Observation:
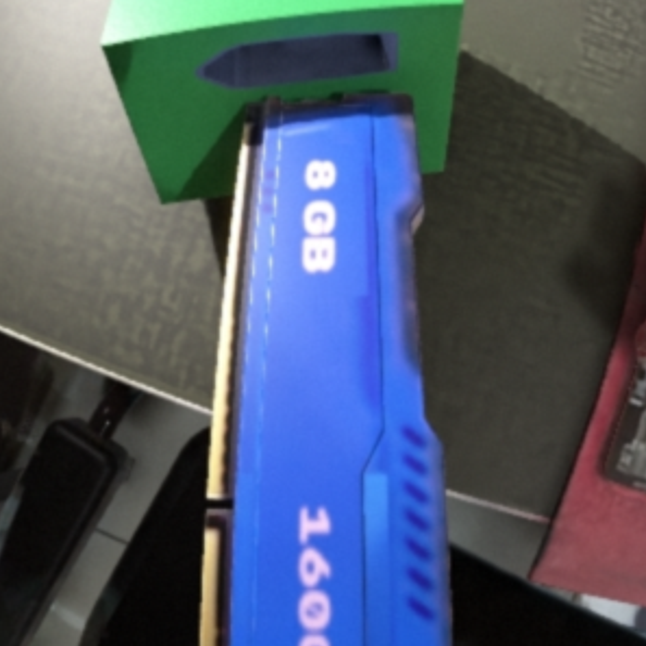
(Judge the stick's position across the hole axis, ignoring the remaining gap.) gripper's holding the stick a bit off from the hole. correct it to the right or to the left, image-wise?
to the left

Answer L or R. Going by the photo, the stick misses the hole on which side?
R

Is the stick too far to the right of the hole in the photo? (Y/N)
Y

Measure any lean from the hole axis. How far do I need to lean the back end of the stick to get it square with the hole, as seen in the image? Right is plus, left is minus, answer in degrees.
7°

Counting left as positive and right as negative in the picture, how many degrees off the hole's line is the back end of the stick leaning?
7°

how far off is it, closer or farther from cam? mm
farther, 8.7 mm

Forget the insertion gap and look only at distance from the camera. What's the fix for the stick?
Move it toward the camera.
